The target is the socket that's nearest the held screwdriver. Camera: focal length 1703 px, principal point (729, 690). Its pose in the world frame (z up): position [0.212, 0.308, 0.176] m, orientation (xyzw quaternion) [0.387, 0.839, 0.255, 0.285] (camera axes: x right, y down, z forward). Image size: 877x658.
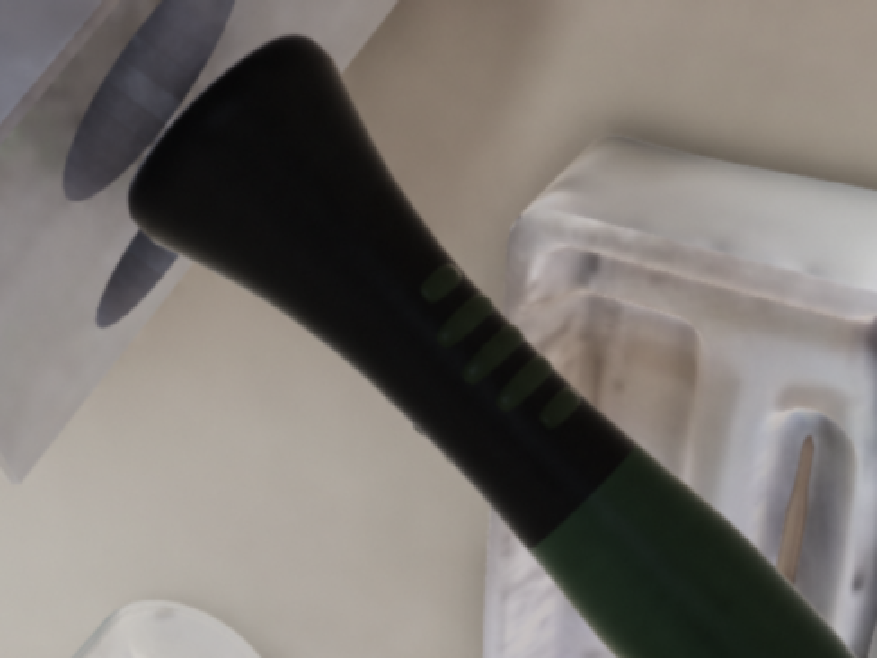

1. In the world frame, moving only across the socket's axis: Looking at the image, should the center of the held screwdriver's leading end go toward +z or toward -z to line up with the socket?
+z
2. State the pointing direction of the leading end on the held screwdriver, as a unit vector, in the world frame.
[-0.12, -0.99, -0.11]
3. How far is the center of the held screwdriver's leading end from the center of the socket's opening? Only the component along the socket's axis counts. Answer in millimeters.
2.4 mm
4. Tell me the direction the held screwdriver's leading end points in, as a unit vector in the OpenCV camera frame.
[-0.69, -0.70, -0.20]
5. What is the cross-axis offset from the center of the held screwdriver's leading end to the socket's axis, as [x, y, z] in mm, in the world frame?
[-3.2, 0.0, 4.7]
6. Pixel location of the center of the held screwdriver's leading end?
(204, 110)
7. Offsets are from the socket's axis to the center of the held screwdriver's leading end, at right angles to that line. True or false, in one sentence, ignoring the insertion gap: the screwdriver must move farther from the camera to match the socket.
False, it must not move farther from the camera.
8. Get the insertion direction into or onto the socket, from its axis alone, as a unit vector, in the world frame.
[0.00, -1.00, 0.00]
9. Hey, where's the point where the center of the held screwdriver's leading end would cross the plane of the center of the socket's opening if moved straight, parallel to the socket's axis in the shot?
(174, 88)
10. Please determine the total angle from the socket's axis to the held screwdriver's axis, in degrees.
9
